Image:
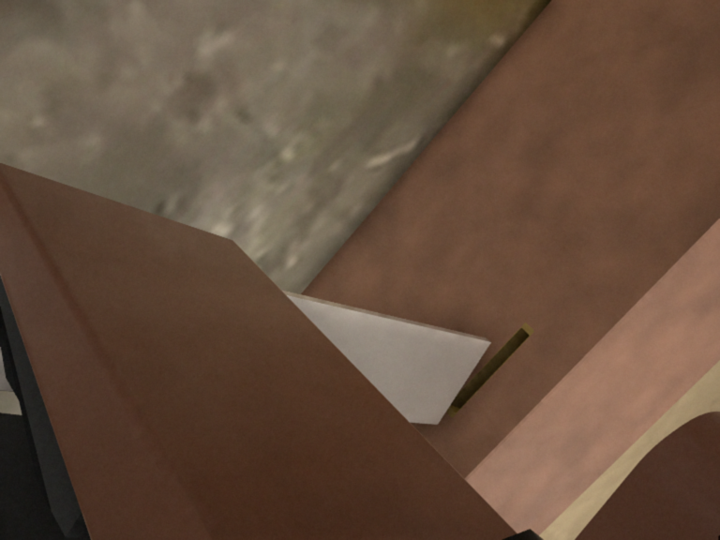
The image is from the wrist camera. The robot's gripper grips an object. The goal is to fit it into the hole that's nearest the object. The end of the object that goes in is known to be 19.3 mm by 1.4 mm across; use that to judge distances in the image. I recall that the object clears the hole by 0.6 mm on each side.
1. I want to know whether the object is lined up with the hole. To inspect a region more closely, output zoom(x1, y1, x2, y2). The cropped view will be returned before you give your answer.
zoom(280, 210, 570, 500)
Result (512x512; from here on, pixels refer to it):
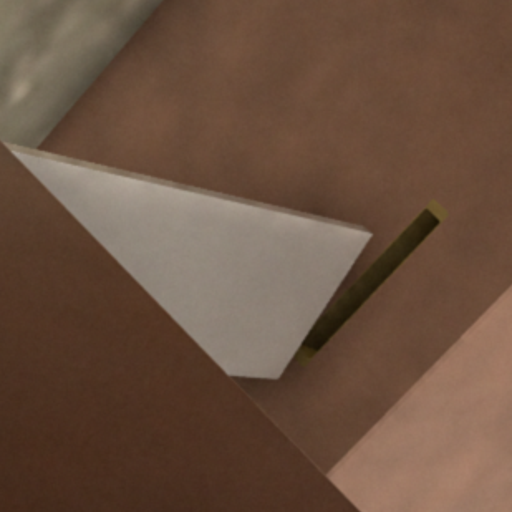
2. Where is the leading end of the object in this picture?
(322, 304)
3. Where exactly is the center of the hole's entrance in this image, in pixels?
(367, 284)
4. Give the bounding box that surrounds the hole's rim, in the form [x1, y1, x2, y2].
[297, 207, 440, 359]
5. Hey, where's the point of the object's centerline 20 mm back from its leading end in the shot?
(200, 281)
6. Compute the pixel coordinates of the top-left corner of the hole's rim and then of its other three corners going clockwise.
(426, 207), (440, 222), (309, 359), (297, 343)
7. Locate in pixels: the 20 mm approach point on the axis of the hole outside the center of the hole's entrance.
(260, 228)
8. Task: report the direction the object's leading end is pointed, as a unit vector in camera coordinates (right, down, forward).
[0.65, 0.21, 0.73]
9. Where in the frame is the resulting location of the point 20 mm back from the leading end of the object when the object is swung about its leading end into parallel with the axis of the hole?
(204, 248)
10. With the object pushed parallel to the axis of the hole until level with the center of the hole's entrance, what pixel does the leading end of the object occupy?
(358, 321)
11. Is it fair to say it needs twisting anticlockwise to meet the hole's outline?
No
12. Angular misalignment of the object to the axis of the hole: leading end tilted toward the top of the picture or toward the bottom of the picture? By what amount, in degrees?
8 degrees up
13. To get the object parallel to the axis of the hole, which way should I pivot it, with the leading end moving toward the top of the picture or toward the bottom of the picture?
down
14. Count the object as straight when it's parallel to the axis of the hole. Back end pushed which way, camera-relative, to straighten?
Away from the camera.
